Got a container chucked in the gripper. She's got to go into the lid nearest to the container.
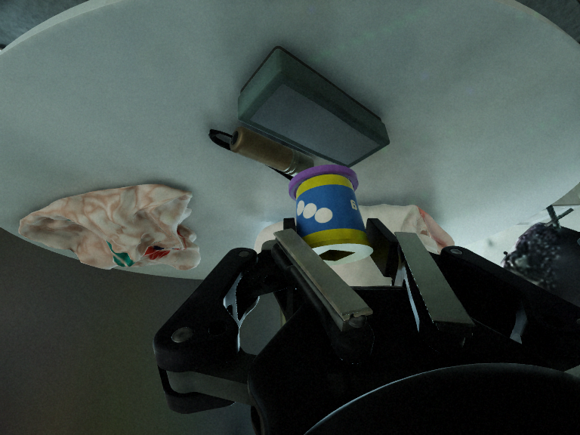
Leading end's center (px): (323, 189)
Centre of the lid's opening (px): (323, 191)
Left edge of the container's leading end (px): (296, 193)
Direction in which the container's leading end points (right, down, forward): [-0.06, -0.91, 0.42]
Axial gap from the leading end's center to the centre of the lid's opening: 0.6 cm
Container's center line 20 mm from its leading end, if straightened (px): (327, 216)
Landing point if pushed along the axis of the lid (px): (322, 182)
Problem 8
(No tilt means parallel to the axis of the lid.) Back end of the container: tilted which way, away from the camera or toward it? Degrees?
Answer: Toward the camera, 2°
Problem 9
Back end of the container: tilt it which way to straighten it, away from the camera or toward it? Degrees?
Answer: Away from the camera, 2°
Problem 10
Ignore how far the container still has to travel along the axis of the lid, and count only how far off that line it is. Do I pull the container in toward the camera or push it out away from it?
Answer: Push it out away from the camera, 13 mm.
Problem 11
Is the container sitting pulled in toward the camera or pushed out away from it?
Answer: Pulled in toward the camera, 13 mm.
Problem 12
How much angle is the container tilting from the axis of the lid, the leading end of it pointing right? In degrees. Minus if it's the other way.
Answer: -1
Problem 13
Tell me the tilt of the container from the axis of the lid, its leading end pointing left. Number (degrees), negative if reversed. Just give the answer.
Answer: 1
